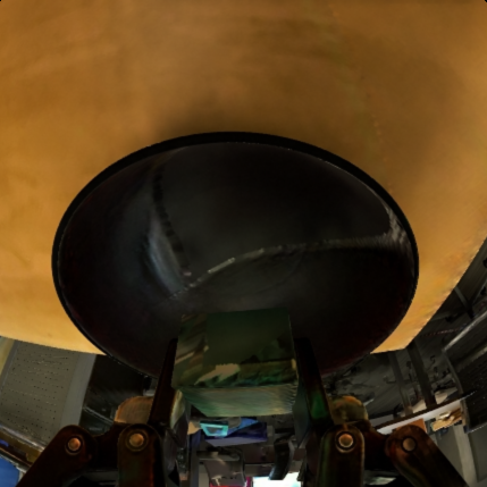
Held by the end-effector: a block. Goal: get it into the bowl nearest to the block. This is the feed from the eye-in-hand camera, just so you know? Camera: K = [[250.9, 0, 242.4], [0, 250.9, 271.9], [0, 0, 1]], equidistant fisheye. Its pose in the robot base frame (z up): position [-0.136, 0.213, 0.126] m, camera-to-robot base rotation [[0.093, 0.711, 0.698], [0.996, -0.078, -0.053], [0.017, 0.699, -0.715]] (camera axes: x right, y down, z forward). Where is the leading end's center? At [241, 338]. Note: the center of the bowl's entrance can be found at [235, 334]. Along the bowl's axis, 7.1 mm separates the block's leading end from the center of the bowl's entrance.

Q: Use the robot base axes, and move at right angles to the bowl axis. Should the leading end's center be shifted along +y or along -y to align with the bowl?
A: -y
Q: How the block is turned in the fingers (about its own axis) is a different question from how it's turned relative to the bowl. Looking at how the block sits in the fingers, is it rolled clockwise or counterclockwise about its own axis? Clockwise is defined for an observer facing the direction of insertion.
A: counterclockwise
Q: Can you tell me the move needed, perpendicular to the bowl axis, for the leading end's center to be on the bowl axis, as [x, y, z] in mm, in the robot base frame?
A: [8.2, -3.5, 0.0]
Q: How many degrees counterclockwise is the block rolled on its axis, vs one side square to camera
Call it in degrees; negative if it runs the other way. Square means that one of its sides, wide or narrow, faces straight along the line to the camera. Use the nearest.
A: 8
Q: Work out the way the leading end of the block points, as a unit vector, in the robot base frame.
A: [0.00, 0.01, -1.00]
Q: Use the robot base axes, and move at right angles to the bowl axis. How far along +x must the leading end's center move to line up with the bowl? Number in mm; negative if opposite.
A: 8.2
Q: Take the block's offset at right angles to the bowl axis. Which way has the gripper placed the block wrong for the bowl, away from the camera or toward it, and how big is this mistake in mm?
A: Toward the camera, 8.5 mm.
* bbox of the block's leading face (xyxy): [182, 304, 287, 361]
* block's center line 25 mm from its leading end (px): [241, 396]
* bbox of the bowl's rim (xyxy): [55, 142, 414, 391]
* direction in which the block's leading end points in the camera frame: [-0.01, -0.70, 0.72]
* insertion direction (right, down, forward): [-0.02, -0.70, 0.71]
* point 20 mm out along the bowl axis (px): [235, 375]
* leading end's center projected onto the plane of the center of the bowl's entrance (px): [241, 324]
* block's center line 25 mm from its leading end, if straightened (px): [242, 396]
